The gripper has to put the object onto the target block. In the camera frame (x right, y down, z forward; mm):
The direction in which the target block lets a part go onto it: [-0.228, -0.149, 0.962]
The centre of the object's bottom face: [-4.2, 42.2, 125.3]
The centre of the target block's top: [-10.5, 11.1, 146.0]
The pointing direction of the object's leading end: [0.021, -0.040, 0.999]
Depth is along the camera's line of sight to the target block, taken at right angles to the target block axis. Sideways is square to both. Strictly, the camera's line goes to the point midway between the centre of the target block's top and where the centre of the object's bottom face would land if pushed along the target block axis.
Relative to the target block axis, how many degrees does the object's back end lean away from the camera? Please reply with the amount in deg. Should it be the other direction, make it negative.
-12
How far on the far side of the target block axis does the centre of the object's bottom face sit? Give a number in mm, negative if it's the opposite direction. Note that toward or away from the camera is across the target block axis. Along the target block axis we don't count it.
25
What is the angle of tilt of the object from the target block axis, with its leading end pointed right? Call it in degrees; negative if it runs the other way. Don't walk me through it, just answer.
10
